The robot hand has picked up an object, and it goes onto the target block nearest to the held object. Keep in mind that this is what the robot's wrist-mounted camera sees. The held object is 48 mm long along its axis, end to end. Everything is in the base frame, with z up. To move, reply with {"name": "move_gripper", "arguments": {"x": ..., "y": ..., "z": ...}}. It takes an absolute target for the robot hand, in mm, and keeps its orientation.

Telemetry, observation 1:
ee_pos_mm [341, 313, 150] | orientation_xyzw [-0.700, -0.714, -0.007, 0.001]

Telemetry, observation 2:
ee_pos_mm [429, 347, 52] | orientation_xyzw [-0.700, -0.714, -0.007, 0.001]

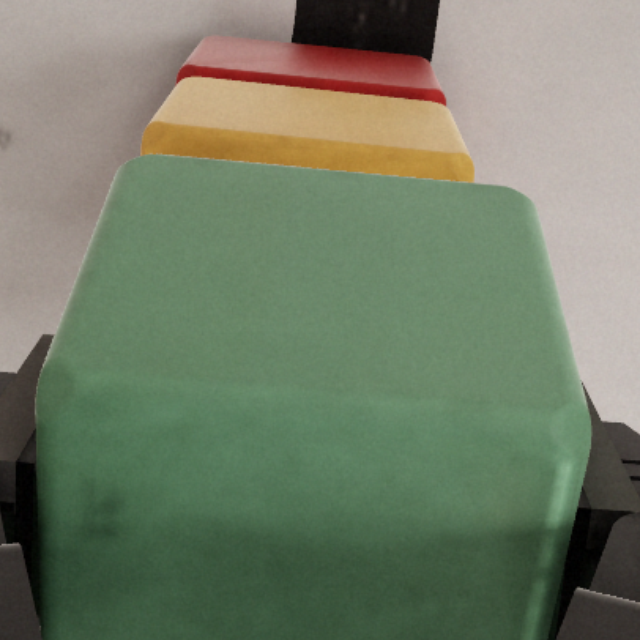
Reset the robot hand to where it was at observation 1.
{"name": "move_gripper", "arguments": {"x": 341, "y": 313, "z": 150}}
